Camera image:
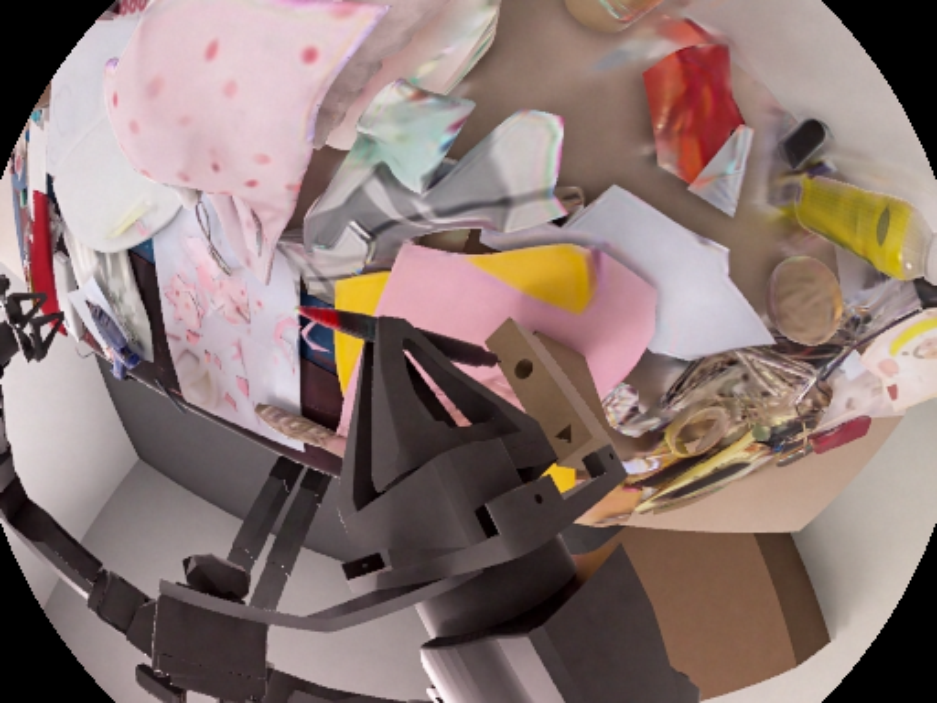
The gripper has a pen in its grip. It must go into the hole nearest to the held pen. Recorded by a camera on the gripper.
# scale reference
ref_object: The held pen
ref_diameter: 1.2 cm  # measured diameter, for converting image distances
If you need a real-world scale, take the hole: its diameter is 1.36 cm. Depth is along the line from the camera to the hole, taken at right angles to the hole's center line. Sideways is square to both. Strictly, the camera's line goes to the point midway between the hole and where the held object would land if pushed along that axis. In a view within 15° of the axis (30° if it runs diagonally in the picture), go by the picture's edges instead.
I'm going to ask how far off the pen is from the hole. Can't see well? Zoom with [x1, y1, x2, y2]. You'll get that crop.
[400, 250, 590, 440]
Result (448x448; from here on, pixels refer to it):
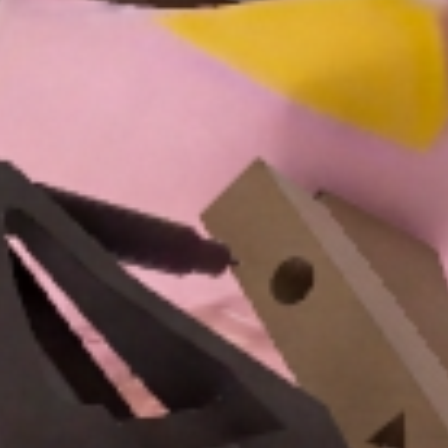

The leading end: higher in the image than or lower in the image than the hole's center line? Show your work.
Leading end at (238, 264), hole at (292, 280)
Gap along the axis ≈ 22.3 mm
Pushed straight in, it lands at (288, 292)
Its miss has a component of 11.7 px toward the bottom of the picture
Scale that way ≈ 3.82 px/mm
Offset = 11.7 / 3.82 = 3.1 mm
Final answer: Lower

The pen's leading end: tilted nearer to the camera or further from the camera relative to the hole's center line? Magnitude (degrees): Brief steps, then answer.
Leading end at (238, 264)
30 mm back along its center line: (142, 240)
If it were straight, that would be at (156, 220)
The difference has a component of 4.2 px further from the camera
At about 3.05 px/mm, that's 4.2 / 3.05 = 1.4 mm
Its tail end leans asin(1.4 / 30) = 3° that way, so its leading end points nearer to the camera
Final answer: 3 degrees nearer

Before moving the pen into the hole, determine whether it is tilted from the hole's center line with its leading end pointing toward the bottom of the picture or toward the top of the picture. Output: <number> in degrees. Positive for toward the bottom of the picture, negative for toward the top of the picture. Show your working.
Leading end at (238, 264)
30 mm back along its center line: (142, 240)
If it were straight, that would be at (156, 220)
The difference has a component of 24.3 px toward the bottom of the picture
At about 4.61 px/mm, that's 24.3 / 4.61 = 5.3 mm
Its tail end leans asin(5.3 / 30) = 10° that way, so its leading end points toward the top of the picture
Final answer: -10
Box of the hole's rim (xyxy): [270, 256, 314, 305]
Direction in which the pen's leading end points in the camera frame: [0.76, 0.20, 0.62]
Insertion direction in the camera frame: [0.65, 0.34, 0.67]
